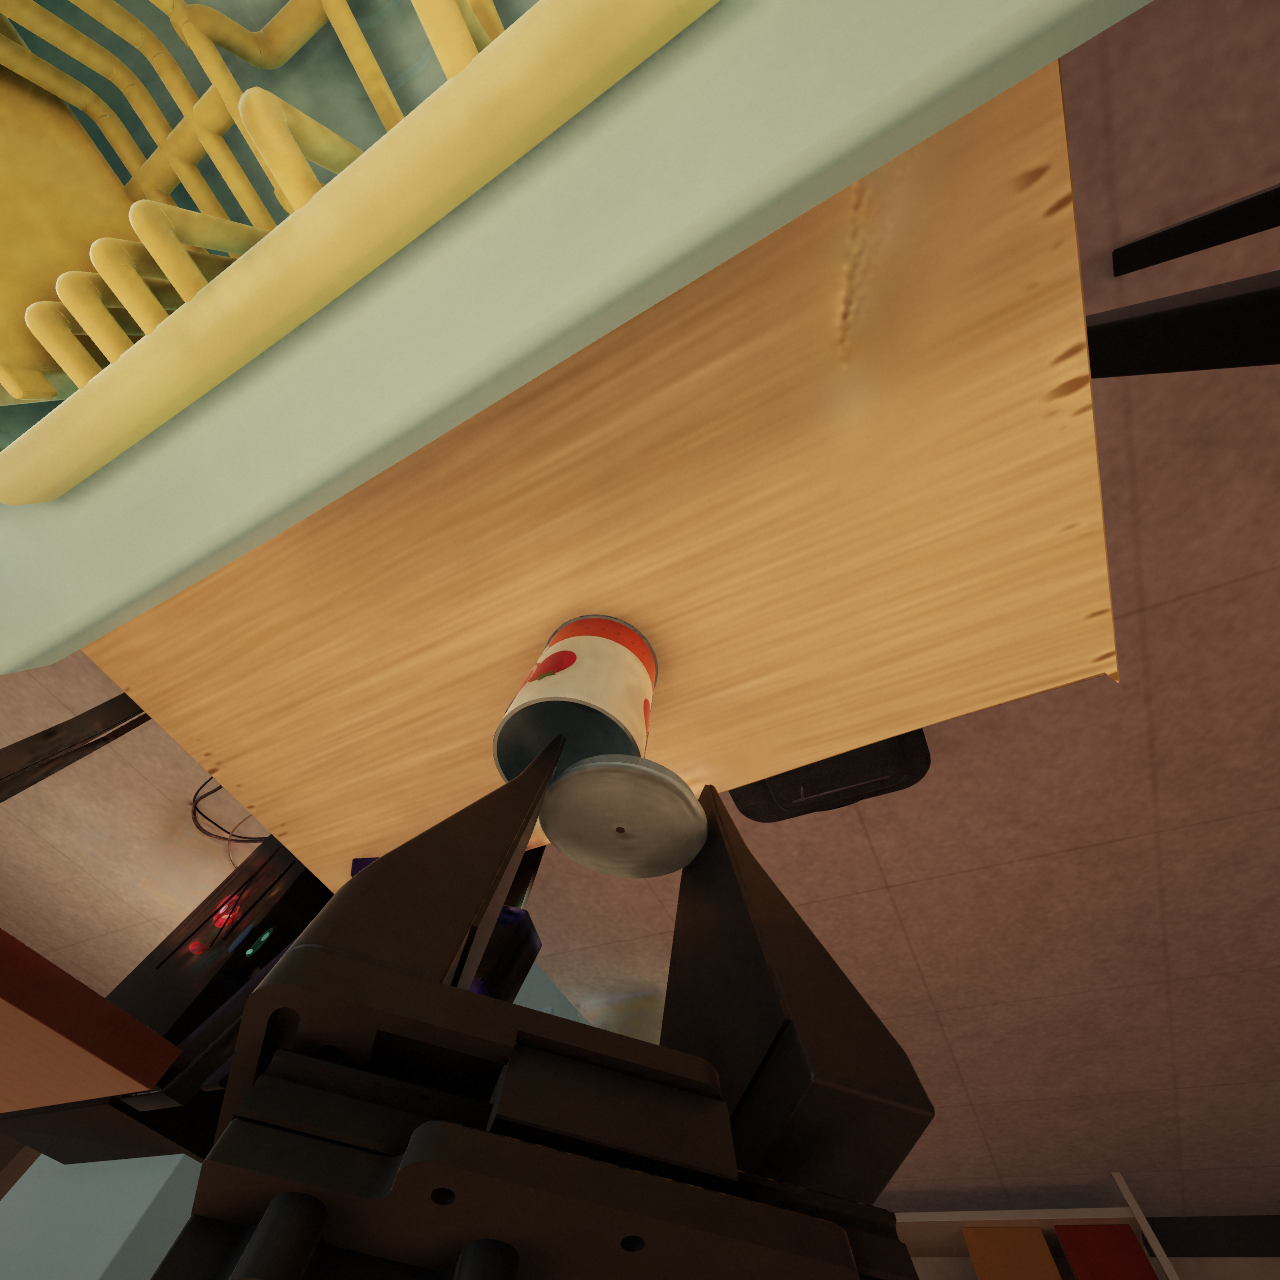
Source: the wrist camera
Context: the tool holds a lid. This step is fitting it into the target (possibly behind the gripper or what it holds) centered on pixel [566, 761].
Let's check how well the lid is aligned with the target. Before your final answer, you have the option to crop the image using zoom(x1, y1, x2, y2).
zoom(410, 460, 910, 960)
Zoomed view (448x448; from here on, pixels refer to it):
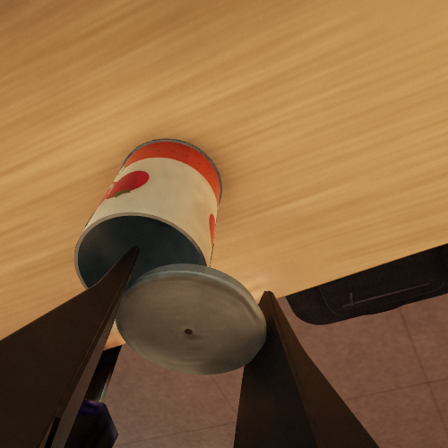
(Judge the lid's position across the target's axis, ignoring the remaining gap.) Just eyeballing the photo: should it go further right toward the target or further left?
It should go further left.
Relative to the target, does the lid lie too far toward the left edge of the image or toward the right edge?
It lies too far toward the right edge.
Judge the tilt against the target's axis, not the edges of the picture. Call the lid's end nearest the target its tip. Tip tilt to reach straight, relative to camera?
6° away from the camera.
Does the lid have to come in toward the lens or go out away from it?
in
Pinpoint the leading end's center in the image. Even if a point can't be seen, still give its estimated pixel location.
(192, 310)
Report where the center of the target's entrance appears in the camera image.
(140, 269)
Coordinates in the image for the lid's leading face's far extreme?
(180, 348)
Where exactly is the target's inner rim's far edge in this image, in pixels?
(130, 315)
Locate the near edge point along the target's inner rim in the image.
(151, 217)
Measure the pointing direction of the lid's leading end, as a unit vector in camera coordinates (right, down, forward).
[0.12, -0.52, 0.84]
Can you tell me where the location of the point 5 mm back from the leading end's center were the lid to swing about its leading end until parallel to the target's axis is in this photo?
(190, 323)
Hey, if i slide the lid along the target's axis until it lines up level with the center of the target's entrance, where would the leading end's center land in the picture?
(195, 293)
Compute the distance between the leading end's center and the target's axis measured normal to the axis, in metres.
0.0199
